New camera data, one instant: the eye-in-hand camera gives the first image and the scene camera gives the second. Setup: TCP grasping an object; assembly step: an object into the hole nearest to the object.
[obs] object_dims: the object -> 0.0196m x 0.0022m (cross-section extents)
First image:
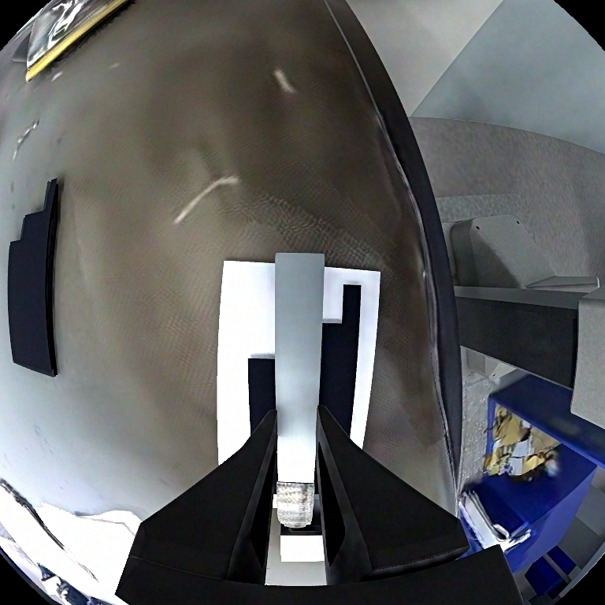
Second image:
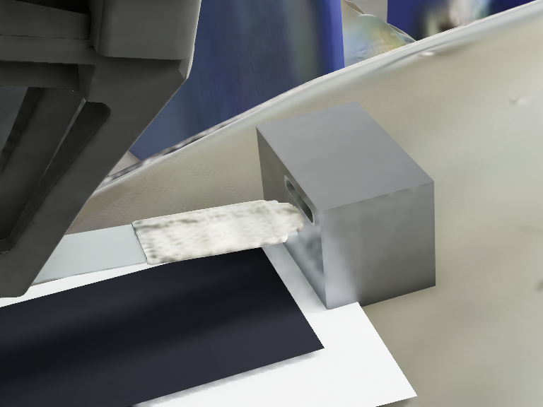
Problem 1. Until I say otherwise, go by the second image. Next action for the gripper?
Swing the object's back end 5° toward the bottom of the picture and 4° further from the camera, pivoting on its leading end. Turn it 3° anticlockwise, as seen from its back end. Shift the object 4.3 mm toward the top of the picture and 7.0 mm further from the camera. Then slide it straight in.
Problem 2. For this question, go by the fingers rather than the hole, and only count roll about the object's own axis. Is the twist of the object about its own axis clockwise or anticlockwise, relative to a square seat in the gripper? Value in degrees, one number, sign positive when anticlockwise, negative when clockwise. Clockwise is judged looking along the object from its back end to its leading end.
-2
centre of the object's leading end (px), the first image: (294, 526)
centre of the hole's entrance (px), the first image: (308, 528)
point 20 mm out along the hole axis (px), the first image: (310, 508)
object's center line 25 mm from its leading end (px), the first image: (295, 503)
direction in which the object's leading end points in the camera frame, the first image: [-0.02, 0.98, 0.18]
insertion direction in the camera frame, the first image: [-0.03, 1.00, 0.07]
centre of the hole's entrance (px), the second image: (299, 199)
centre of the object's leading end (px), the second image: (300, 215)
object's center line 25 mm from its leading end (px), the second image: (210, 231)
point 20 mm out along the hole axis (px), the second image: (229, 217)
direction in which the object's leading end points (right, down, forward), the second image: [0.94, -0.16, 0.29]
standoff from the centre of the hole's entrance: 2.6 mm
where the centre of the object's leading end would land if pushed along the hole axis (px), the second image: (309, 213)
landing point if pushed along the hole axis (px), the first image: (294, 529)
